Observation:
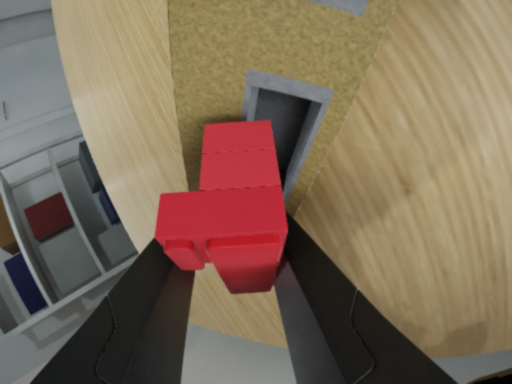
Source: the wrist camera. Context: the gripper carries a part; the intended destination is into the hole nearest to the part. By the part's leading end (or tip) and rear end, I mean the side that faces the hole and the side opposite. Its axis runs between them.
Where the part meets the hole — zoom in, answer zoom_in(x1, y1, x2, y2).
zoom_in(120, 20, 420, 320)
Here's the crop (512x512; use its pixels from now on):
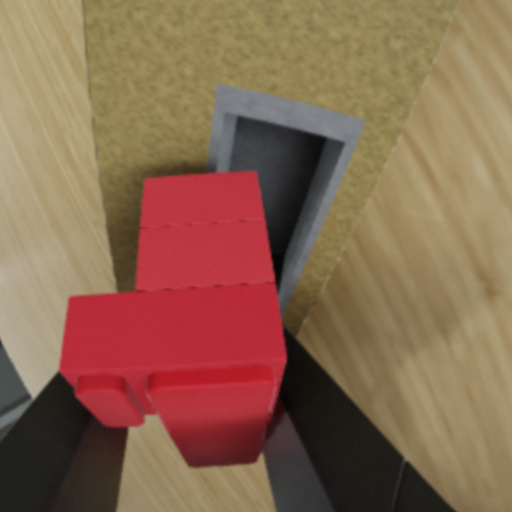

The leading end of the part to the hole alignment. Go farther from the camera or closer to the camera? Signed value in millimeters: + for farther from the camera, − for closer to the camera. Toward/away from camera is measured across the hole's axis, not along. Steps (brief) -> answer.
Leading end at (208, 273), hole at (256, 237)
Gap along the axis ≈ 7.4 mm
Pushed straight in, it lands at (217, 243)
Its miss has a component of 16.3 px farther from the camera
Scale that way ≈ 3.45 px/mm
Offset = 16.3 / 3.45 = 4.7 mm
Answer: -4.7

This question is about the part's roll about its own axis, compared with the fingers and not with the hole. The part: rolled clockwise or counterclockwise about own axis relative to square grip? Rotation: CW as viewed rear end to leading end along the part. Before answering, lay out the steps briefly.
Across its leading end, its midline runs from (166, 276) to (252, 270)
Square in the fingers, that would run from (165, 274) to (251, 272)
So it's rolled about 4° counterclockwise
Answer: counterclockwise

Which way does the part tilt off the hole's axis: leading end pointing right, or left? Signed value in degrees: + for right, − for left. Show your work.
Leading end at (208, 273)
30 mm back along its center line: (218, 435)
If it were straight, that would be at (164, 430)
The difference has a component of 53.8 px right
At about 6.67 px/mm, that's 53.8 / 6.67 = 8.1 mm
Its rear end leans asin(8.1 / 30) = 16° that way, so its leading end points left
Answer: -16

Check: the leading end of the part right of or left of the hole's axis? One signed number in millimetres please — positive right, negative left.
-6.8

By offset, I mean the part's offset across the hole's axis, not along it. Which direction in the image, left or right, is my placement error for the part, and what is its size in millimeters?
Left, 6.8 mm

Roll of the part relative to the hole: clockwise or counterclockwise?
counterclockwise

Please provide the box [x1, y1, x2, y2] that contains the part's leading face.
[144, 170, 256, 336]

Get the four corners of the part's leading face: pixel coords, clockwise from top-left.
(144, 177), (256, 170), (248, 332), (180, 336)

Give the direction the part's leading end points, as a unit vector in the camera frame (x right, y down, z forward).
[-0.07, -0.83, 0.55]

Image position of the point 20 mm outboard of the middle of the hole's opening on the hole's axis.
(235, 329)
